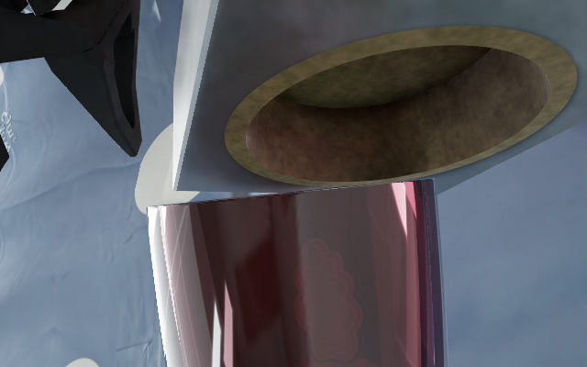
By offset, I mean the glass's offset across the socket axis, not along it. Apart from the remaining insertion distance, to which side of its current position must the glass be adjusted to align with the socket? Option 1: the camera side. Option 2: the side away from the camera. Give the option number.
1
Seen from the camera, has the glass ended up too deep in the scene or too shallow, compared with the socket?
Too deep
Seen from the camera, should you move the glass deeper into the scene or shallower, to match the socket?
Shallower
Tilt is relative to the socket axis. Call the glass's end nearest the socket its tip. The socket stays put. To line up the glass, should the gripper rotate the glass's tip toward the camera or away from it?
Rotate the tip 18° away from the camera.
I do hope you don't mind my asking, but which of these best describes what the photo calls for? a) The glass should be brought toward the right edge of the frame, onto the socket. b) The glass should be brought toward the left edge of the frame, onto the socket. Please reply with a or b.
a
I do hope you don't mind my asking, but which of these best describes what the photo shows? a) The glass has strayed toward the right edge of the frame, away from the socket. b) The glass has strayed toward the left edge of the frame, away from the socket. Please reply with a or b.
b
